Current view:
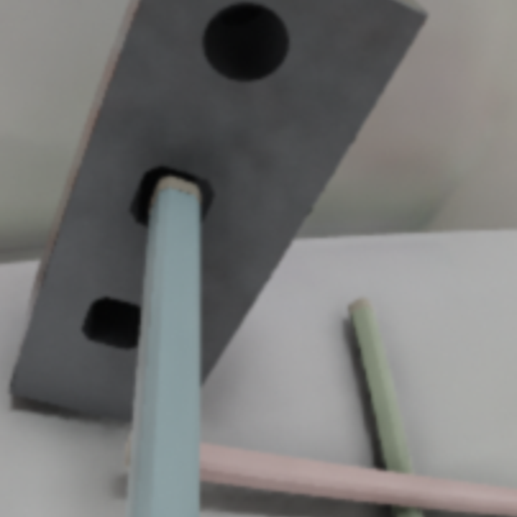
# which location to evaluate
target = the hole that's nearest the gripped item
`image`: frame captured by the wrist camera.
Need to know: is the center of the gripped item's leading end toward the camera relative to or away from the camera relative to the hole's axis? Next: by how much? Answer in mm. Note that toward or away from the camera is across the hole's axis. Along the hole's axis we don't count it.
toward, 4.8 mm

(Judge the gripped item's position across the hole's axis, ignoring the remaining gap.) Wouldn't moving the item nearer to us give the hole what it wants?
No

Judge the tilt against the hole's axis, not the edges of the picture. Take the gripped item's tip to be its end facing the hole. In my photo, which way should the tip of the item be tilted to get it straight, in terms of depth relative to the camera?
Toward the camera

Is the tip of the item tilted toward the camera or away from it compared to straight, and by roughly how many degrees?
Away from the camera, 2.7°

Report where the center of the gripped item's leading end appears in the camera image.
[175, 194]

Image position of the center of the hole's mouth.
[171, 202]

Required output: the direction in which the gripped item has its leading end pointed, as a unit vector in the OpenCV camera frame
[0.02, -0.69, 0.72]

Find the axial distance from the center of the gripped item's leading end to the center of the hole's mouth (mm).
4.8 mm

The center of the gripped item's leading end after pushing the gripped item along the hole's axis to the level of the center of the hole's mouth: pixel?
[175, 178]

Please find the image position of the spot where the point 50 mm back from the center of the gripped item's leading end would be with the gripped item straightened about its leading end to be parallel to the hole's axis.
[171, 457]
